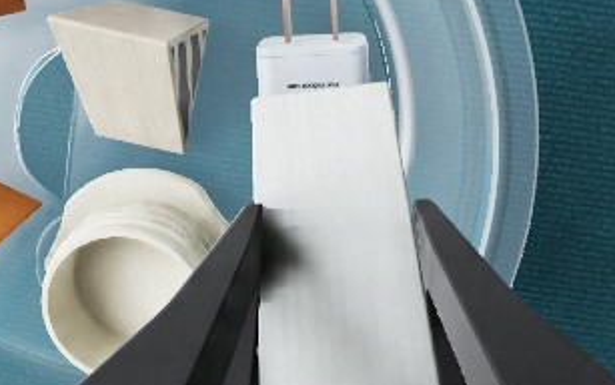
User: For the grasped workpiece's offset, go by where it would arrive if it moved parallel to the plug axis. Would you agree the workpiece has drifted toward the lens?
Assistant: No

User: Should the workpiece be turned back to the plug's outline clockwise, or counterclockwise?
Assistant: clockwise

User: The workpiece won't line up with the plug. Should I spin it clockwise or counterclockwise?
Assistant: Spin it 4.6° clockwise.

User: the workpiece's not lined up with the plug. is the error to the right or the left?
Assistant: to the right

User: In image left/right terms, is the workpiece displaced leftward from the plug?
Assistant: No

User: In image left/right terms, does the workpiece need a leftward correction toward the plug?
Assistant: Yes

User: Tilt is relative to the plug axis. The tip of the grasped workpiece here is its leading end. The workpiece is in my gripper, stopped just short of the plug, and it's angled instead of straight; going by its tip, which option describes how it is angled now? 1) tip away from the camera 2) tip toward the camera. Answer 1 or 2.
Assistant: 2

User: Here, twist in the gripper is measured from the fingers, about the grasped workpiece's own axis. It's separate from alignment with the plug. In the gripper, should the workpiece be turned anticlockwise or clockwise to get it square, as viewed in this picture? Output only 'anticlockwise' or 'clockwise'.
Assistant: clockwise

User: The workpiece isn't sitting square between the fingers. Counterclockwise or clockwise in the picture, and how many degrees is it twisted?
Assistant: Counterclockwise, 5.1°

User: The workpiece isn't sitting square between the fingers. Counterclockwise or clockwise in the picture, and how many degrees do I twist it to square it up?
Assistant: Clockwise, 5.1°
